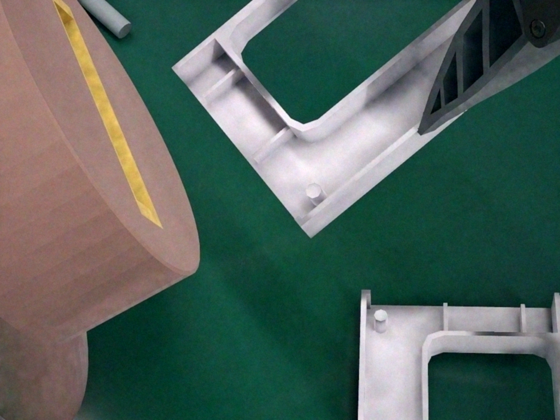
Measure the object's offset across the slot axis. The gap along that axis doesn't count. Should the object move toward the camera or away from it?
toward
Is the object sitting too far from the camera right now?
Yes
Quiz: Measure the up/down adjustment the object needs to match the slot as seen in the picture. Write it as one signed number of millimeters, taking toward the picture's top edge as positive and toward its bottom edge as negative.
+29.1 mm
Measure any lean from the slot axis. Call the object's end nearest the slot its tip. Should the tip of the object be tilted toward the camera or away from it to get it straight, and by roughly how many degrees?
Away from the camera, 8°
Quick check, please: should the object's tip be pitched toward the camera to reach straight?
No
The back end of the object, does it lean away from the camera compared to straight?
Yes
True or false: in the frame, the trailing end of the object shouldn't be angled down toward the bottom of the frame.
False
